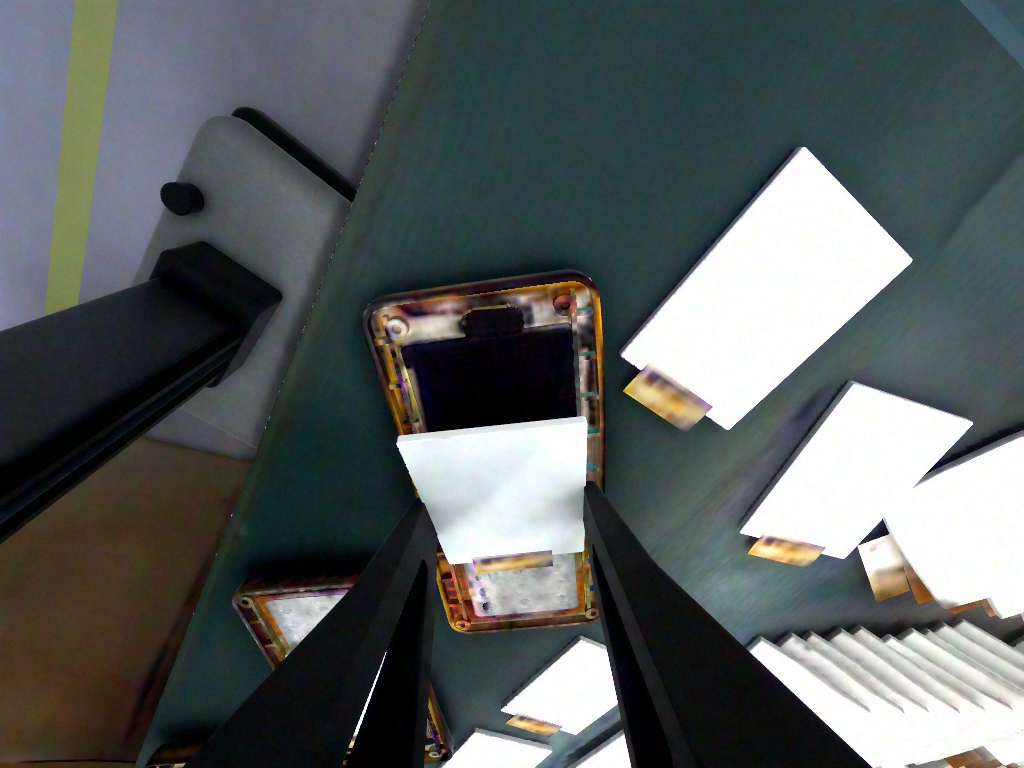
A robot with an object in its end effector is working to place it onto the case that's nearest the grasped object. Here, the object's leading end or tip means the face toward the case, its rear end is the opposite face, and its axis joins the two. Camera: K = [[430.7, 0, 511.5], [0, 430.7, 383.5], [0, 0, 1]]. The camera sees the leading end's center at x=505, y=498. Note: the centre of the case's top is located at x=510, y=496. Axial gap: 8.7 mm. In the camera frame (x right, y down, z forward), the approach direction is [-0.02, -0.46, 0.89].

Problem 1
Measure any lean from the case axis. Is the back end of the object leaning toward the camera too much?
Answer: No

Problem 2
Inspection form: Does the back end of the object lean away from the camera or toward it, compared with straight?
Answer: The back end leans 15.0° away from the camera.

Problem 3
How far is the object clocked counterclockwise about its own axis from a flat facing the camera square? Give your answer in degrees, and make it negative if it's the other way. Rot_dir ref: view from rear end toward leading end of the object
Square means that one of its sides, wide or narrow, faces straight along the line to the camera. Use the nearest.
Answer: +4.9

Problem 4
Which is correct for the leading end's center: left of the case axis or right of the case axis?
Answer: Left

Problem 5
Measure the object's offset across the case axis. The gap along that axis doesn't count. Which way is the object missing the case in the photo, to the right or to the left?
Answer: It's missing it to the left.

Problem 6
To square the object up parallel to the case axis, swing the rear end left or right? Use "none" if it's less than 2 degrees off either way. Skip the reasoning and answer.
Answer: none

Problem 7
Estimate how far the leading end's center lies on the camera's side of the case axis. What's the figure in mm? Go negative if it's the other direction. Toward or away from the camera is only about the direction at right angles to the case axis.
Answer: +7.1

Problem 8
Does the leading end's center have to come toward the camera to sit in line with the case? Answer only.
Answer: No

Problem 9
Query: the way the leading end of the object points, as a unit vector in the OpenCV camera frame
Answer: [-0.05, -0.67, 0.74]

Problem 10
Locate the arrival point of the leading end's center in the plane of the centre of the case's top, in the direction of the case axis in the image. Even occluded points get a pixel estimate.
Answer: x=505, y=477

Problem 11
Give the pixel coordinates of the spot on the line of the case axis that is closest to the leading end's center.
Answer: x=510, y=518

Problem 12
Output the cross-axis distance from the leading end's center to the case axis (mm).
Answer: 7.3
